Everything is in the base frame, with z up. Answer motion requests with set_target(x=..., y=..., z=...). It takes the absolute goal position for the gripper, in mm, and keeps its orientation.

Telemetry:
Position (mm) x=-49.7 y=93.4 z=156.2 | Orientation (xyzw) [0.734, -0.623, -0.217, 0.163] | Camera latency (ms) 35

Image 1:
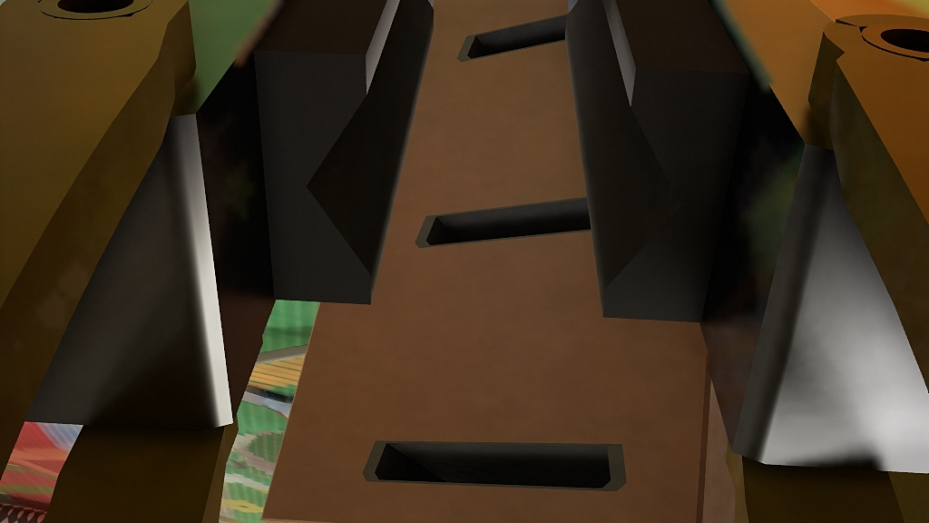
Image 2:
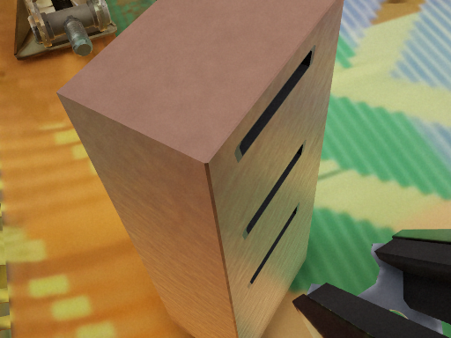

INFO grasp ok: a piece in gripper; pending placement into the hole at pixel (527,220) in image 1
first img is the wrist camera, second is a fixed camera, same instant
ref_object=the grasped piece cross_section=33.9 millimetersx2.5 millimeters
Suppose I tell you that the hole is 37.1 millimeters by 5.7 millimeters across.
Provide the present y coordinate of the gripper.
93.4
